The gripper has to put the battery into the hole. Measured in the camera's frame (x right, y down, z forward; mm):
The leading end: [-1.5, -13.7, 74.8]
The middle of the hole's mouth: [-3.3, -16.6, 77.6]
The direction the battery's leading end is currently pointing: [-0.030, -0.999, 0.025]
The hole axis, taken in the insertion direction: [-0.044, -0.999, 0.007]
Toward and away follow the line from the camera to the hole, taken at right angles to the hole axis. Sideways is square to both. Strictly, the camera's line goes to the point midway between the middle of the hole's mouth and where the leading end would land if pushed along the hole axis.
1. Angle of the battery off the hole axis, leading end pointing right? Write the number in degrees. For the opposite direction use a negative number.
1
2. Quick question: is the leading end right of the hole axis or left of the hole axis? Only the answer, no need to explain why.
Right
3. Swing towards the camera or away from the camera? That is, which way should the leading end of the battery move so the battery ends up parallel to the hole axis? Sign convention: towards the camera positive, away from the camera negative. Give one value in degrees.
1
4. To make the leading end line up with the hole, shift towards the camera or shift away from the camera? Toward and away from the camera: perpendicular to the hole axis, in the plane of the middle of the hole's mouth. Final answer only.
Away
